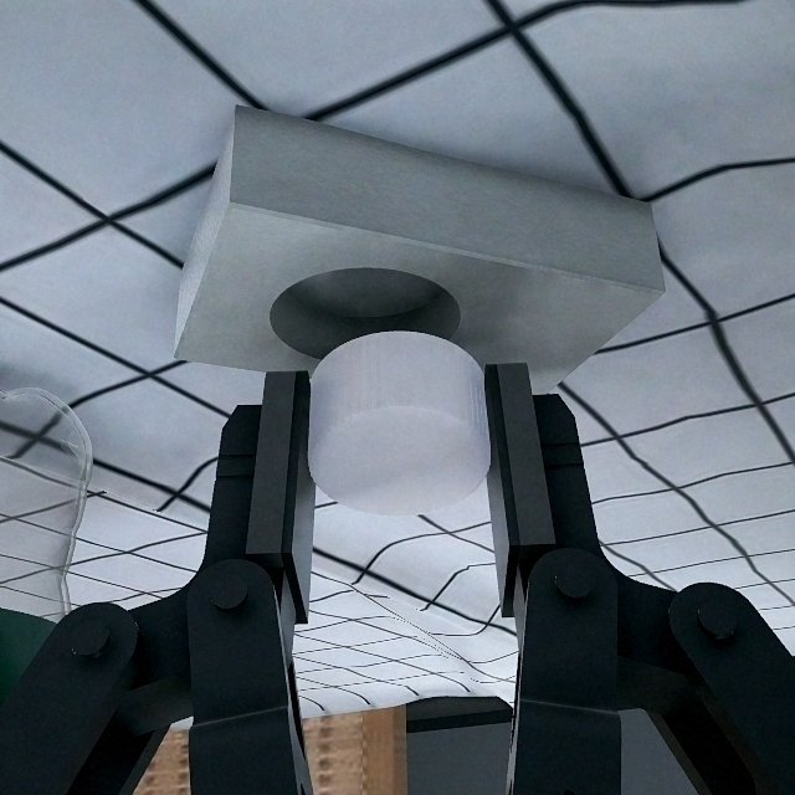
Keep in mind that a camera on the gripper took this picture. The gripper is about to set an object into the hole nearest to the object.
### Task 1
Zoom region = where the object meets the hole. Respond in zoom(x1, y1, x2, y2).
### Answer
zoom(210, 160, 670, 620)
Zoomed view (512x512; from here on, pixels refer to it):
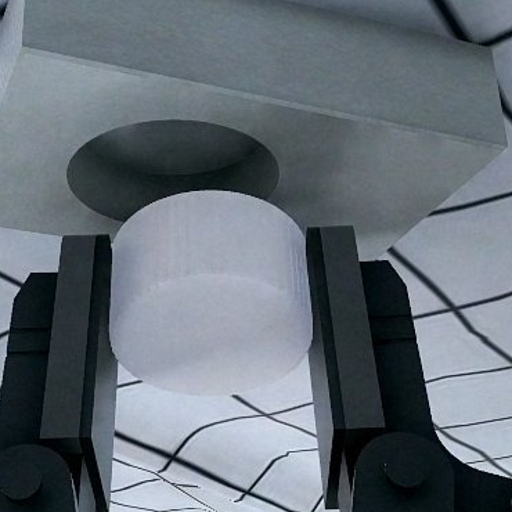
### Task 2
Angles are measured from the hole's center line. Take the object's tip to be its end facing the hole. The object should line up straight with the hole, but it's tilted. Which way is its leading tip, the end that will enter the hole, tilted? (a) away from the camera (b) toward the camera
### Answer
a
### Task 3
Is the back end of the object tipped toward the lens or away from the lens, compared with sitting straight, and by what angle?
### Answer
Toward the lens, 14.7°
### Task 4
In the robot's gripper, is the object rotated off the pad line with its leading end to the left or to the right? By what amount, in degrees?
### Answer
0.2° right
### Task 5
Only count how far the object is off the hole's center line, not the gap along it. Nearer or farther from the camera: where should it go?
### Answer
nearer
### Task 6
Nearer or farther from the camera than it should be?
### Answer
farther
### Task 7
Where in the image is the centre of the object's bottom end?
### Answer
(209, 258)
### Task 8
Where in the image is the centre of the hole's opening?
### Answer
(173, 178)
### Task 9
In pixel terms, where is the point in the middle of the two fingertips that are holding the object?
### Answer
(210, 298)
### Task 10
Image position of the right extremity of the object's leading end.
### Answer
(307, 257)
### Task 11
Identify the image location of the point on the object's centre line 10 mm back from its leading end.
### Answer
(210, 307)
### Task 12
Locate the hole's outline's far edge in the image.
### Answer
(175, 228)
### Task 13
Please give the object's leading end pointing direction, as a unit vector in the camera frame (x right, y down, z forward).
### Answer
[-0.02, -0.76, 0.65]
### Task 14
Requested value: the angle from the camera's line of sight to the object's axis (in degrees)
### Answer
49.2
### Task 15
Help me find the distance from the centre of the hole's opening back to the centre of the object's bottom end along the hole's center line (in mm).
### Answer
7.3
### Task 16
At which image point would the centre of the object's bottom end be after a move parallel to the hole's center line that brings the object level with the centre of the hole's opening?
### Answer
(208, 217)
